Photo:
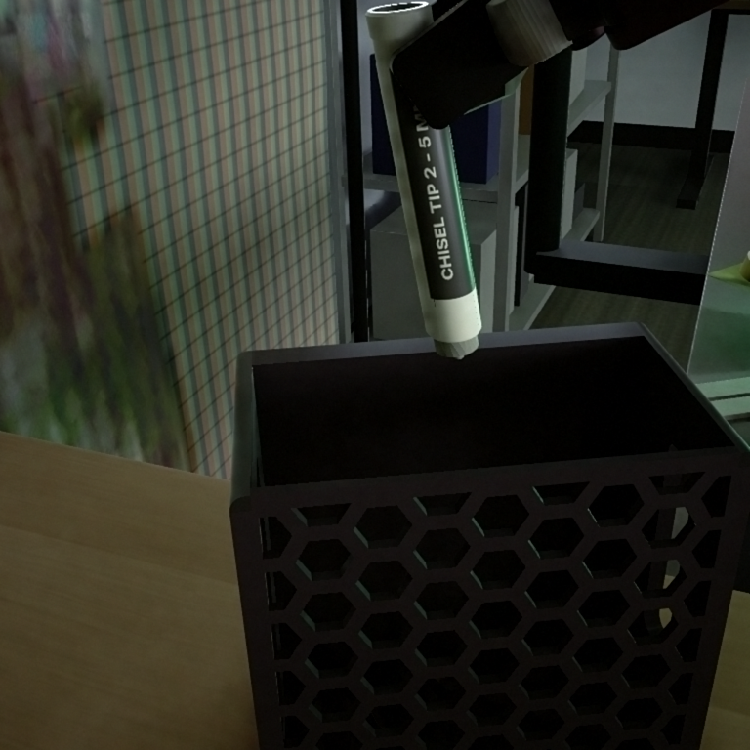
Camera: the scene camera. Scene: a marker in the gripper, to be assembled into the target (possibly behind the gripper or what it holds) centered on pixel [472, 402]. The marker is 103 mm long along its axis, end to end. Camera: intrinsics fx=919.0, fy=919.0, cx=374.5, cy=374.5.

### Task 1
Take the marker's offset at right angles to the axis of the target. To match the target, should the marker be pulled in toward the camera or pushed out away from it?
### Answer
Pulled in
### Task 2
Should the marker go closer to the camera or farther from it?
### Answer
Closer
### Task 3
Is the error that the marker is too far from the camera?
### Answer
Yes
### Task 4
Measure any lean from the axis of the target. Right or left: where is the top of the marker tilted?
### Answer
left
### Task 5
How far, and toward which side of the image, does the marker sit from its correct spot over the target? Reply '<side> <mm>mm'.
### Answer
left 4.2mm
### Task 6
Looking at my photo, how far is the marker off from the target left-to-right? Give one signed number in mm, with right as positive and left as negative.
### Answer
-4.2 mm
